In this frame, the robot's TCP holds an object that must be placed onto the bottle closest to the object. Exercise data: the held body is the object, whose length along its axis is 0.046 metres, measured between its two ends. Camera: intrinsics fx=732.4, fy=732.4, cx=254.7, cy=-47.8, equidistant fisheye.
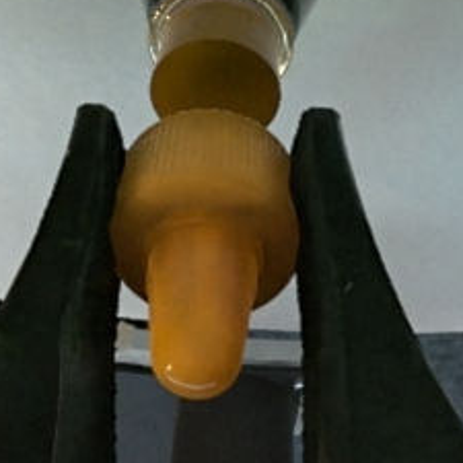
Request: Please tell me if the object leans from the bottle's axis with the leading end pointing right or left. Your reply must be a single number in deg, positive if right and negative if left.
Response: -0.7

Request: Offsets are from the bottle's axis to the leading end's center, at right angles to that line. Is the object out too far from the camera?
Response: Yes

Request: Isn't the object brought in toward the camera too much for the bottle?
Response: No

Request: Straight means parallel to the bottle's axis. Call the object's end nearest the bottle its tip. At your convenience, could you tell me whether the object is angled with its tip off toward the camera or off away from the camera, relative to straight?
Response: Away

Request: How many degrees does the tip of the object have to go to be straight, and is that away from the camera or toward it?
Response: 9.5°, toward the camera

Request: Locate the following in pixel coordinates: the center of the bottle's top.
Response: (214, 95)

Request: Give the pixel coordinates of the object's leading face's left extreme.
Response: (120, 176)

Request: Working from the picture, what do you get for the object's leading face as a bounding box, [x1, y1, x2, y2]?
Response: [120, 108, 297, 253]

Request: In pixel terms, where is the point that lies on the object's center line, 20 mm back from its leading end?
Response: (203, 256)

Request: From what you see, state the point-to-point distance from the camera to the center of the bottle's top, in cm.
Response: 14.0 cm

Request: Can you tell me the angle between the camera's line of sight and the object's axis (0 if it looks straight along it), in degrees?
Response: 33.4°

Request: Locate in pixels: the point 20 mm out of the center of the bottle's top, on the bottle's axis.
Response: (207, 164)

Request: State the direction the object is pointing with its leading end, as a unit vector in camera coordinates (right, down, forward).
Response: [-0.02, -0.26, 0.97]

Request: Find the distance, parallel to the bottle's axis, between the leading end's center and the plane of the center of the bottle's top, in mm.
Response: 19 mm

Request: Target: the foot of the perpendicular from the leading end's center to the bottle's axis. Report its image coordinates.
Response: (208, 159)

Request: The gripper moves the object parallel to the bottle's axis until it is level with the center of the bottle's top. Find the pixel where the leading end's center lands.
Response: (214, 121)

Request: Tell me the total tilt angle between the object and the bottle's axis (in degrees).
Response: 9.5°
